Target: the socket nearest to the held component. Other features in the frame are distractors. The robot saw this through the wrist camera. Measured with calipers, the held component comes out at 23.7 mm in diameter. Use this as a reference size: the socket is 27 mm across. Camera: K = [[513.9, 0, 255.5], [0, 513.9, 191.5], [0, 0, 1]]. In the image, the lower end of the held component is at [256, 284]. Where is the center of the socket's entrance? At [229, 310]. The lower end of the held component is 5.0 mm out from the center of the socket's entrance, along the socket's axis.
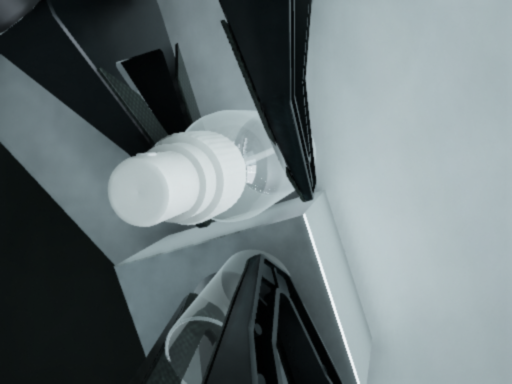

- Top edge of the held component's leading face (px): [254, 249]
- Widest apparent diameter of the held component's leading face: 76 px
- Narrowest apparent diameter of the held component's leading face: 64 px
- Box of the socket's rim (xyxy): [191, 271, 268, 348]
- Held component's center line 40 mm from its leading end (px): [207, 358]
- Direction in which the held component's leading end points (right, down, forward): [0.30, -0.29, 0.91]
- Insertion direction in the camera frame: [0.27, -0.16, 0.95]
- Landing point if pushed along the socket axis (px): [260, 279]
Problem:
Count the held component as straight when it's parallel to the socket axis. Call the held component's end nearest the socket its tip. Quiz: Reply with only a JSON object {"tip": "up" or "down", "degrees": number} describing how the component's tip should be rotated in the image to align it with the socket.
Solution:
{"tip": "down", "degrees": 8}
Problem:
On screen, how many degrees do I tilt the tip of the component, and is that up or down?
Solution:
8°, down
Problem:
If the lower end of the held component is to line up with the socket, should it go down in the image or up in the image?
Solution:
Down
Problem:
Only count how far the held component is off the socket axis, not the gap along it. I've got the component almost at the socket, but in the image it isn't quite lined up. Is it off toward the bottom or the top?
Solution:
top
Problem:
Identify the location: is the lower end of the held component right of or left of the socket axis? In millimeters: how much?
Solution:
Right, 10.8 mm
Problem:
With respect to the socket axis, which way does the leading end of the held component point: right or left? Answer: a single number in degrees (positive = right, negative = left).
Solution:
+2
